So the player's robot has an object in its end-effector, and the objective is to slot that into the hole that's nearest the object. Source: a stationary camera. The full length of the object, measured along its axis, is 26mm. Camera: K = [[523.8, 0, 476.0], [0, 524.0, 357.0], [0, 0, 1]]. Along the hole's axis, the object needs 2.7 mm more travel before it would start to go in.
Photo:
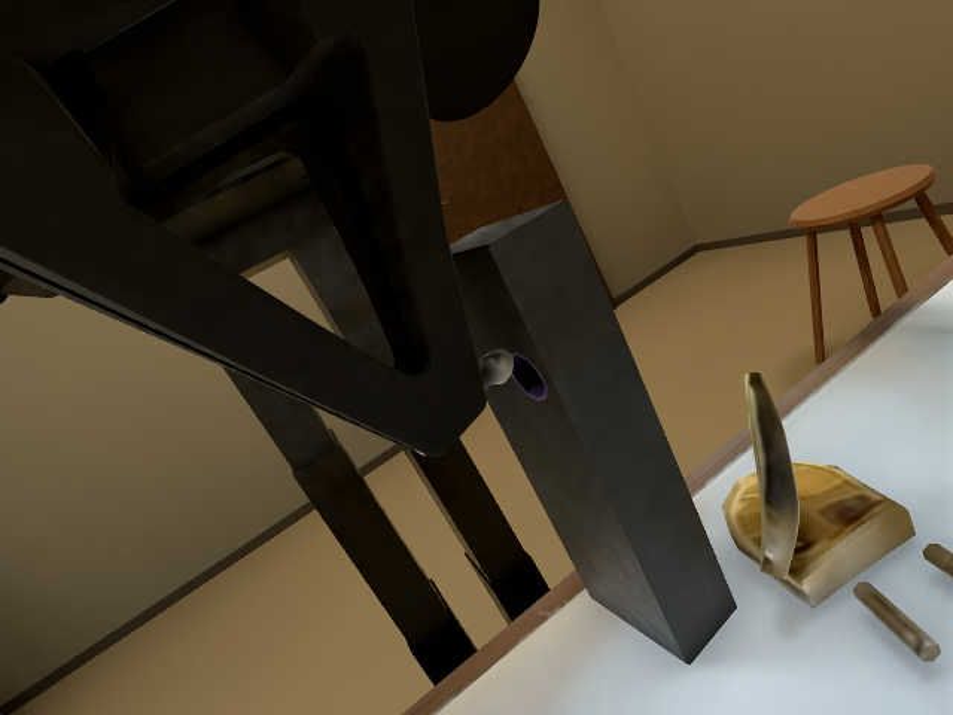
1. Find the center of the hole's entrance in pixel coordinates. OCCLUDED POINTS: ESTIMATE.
x=526, y=377

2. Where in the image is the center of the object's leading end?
x=506, y=356

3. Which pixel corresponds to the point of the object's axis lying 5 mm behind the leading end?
x=491, y=372

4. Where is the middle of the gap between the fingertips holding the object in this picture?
x=453, y=428

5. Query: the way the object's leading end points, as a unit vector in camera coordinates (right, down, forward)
[0.61, -0.63, 0.48]

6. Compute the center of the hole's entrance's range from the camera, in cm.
11.1 cm

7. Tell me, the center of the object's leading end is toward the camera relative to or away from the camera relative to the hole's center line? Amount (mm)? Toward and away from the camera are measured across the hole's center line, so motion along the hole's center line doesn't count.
toward, 3 mm

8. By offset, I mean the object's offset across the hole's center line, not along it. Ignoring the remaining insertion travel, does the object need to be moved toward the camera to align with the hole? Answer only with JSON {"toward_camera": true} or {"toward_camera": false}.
{"toward_camera": false}

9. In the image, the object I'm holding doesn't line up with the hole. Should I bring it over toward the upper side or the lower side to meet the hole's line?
lower

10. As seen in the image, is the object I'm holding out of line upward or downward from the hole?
upward

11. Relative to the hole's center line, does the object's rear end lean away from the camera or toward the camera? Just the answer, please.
toward

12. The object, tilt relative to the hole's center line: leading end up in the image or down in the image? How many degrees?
up, 11°

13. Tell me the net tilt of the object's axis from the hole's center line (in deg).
12°
